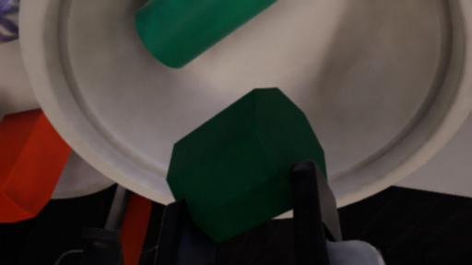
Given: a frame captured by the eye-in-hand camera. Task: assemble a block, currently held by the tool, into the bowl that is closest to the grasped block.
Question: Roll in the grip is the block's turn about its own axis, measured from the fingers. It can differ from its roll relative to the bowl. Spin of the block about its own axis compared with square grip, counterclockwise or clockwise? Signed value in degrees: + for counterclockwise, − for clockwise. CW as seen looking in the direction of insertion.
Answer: 14
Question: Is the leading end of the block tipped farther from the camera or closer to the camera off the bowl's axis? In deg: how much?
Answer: 1° farther
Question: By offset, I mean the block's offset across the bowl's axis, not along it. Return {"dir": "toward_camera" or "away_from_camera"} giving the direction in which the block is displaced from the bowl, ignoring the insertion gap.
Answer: {"dir": "away_from_camera"}
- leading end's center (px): (249, 125)
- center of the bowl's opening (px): (249, 99)
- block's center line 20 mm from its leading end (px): (247, 166)
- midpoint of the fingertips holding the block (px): (247, 194)
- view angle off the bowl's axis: 41°
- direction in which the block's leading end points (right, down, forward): [0.05, -0.71, 0.71]
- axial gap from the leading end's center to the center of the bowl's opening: 0.9 mm
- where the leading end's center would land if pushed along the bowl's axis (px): (249, 123)
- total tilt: 1°
